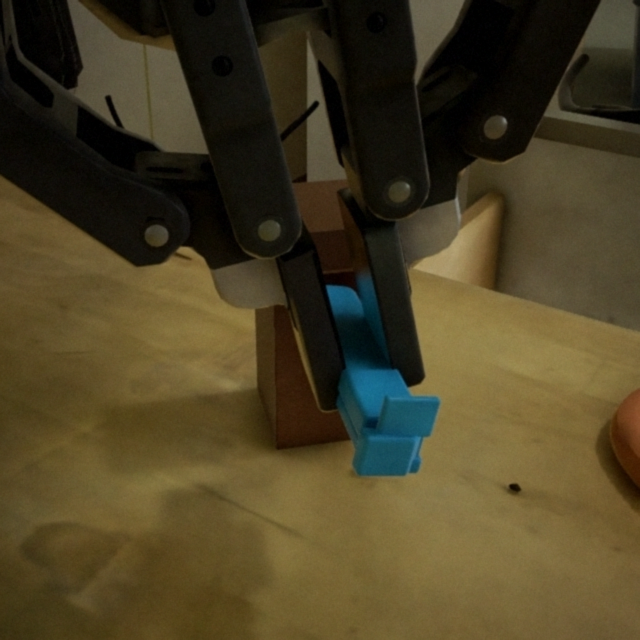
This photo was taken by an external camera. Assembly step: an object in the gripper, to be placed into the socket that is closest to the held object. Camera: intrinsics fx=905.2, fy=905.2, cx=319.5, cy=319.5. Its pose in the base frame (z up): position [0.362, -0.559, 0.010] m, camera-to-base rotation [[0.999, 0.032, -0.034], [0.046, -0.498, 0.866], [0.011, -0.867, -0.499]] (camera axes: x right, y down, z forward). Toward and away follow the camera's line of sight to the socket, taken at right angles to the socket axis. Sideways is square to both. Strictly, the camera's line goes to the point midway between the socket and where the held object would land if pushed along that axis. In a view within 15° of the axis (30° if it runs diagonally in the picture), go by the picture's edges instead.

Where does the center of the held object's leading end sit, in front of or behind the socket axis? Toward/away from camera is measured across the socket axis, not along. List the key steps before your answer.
Leading end at (324, 301), socket at (338, 290)
Gap along the axis ≈ 7.3 mm
Pushed straight in, it lands at (317, 286)
Its miss has a component of 12.8 px toward the viewer
Scale that way ≈ 3.6 px/mm
Offset = 12.8 / 3.6 = 3.6 mm
Answer: in front
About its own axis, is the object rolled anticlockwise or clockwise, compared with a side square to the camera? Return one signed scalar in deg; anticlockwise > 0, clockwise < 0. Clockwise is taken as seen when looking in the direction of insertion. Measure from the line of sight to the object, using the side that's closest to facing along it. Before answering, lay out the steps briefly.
Across its leading end, its midline runs from (300, 299) to (348, 302)
Square to the camera, that would run from (302, 311) to (347, 290)
So it's rolled about 33° clockwise
Answer: -33
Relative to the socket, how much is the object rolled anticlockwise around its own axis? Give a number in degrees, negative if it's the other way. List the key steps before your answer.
Across its leading end, its midline runs from (300, 299) to (348, 302)
Matched to the socket, that would run from (300, 303) to (348, 298)
So it's rolled about 10° clockwise
Answer: -10
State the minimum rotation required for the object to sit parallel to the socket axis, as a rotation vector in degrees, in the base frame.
[0, 0, 1]
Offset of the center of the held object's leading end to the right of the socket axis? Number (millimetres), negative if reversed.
-3.9
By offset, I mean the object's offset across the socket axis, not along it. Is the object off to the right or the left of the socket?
It's off to the left.
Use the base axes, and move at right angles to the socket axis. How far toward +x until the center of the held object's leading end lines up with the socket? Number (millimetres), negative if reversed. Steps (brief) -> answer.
Move to the right ≈ 3.9 mm, along [0.87, 0.25, 0.42]
Move away from the viewer ≈ 3.6 mm, along [0.40, 0.12, -0.91]
x: 3.9 × 0.87 + 3.6 × 0.4 = 4.8 mm
Answer: 4.8
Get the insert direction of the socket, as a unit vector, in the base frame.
[-0.27, 0.96, 0.00]
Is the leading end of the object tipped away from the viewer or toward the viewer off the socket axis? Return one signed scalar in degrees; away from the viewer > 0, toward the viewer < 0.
0
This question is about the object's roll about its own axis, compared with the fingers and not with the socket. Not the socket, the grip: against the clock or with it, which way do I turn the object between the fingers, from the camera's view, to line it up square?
against
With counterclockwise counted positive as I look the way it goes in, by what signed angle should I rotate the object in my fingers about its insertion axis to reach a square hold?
23°
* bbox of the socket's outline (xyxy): [312, 270, 363, 309]
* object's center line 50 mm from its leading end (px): (386, 428)
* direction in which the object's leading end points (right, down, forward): [-0.22, -0.49, 0.85]
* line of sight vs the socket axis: 31°
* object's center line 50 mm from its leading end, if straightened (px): (389, 429)
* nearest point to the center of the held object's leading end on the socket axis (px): (345, 304)
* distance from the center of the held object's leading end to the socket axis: 5.3 mm
